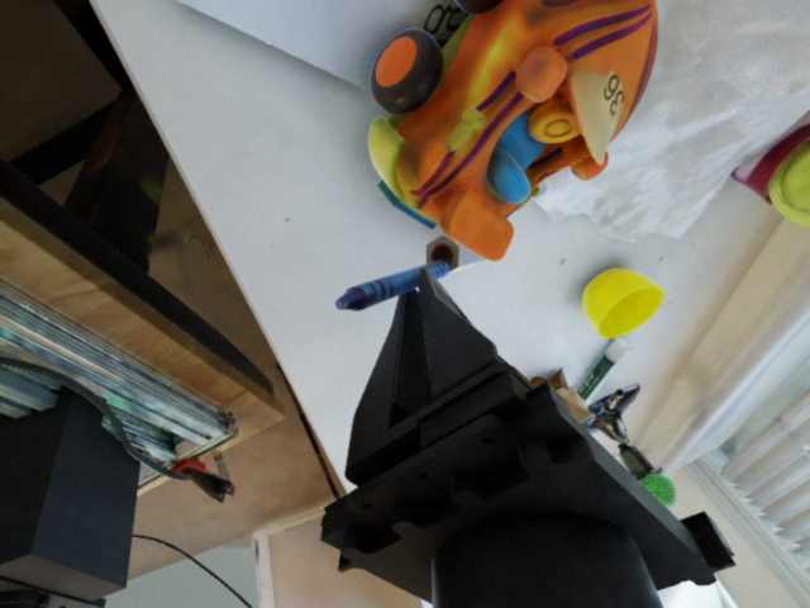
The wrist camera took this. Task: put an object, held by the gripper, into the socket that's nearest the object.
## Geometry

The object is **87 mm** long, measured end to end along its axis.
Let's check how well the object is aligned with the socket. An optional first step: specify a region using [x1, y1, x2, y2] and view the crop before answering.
[380, 210, 510, 340]
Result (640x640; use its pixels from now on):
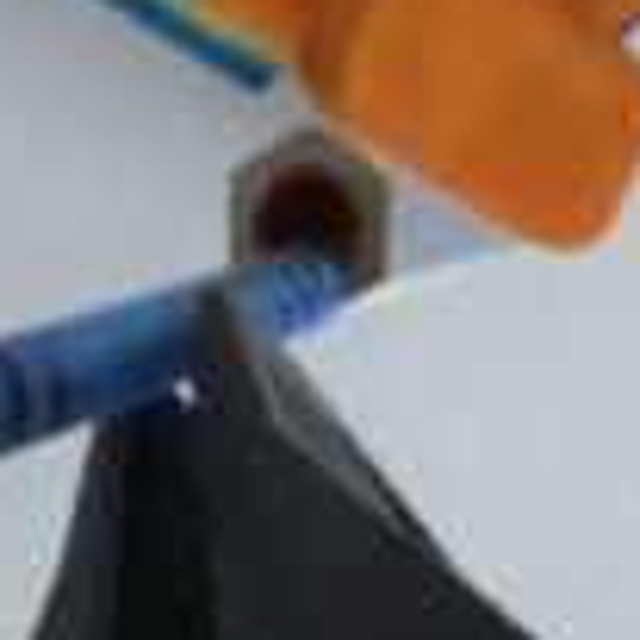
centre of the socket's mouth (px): (306, 225)
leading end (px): (302, 290)
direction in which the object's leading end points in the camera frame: [0.45, -0.20, 0.87]
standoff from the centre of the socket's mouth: 2.1 mm
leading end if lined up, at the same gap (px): (298, 227)
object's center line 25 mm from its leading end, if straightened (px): (193, 320)
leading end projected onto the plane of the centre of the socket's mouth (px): (310, 288)
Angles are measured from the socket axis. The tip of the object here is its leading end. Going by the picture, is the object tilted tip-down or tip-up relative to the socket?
tip-up
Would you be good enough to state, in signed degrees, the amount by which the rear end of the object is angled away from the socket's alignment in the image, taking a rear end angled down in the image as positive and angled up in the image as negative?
+2°
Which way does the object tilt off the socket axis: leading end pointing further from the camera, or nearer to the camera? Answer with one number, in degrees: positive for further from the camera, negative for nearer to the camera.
1
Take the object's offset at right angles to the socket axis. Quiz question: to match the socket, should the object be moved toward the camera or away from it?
Toward it
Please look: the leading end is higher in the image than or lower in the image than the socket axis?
lower
